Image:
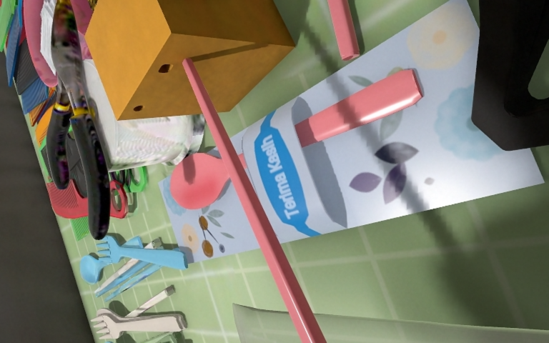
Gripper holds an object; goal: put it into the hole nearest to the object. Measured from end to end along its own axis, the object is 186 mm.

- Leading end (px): (186, 61)
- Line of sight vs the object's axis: 54 degrees
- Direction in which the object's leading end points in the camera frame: [-0.42, -0.87, 0.26]
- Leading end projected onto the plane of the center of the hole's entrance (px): (186, 60)
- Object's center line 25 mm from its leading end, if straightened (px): (212, 121)
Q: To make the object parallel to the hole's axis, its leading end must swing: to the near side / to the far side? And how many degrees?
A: 6 degrees to the near side
